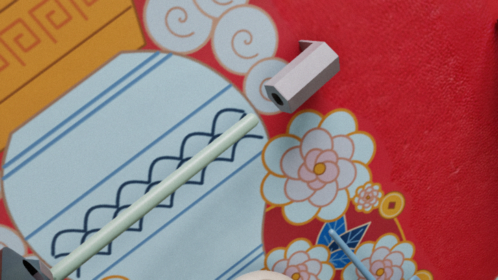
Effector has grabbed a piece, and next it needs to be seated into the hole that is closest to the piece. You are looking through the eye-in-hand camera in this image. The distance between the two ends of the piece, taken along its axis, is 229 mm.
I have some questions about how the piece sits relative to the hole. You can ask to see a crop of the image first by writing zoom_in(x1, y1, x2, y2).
zoom_in(200, 70, 300, 170)
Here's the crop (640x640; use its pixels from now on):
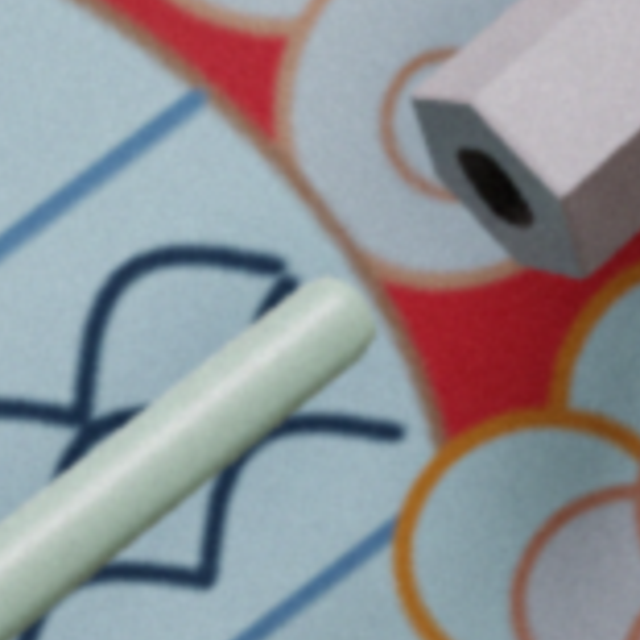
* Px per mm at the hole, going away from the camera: 4.8
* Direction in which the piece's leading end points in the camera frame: [0.74, -0.60, 0.32]
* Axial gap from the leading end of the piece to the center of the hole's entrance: 12.9 mm
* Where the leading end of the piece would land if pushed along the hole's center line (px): [491, 184]

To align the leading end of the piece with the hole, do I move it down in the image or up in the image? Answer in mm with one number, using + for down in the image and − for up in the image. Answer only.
0.4

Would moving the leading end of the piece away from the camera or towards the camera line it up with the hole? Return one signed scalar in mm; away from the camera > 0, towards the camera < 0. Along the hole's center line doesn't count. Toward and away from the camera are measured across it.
-0.1

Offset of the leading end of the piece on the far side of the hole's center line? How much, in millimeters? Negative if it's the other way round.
0.1

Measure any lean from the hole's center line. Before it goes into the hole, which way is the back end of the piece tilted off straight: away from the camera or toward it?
The back end is tilted 6° toward the camera.

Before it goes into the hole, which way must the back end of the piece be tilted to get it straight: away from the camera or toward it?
The back end must be tilted 6° away from the camera.

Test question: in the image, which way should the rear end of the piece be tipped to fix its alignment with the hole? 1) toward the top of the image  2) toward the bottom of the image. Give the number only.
2

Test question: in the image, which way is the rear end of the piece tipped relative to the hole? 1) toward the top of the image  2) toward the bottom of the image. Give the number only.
1
